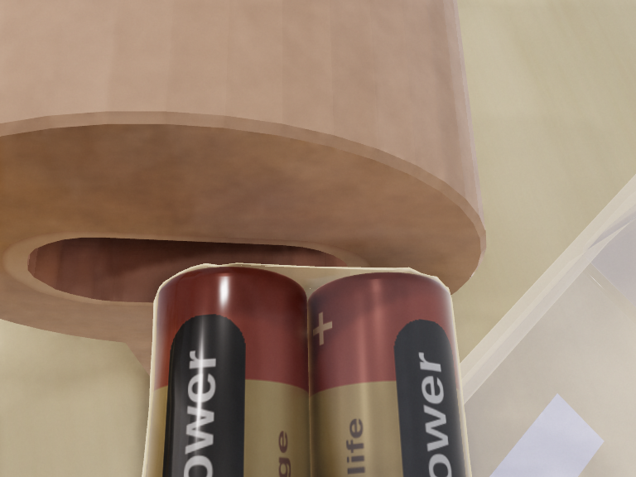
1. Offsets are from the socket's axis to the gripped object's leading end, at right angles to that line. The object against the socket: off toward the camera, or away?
toward the camera
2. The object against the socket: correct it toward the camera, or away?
away
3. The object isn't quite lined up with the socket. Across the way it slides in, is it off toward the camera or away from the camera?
toward
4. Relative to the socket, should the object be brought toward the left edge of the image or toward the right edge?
It should be brought toward the left edge.
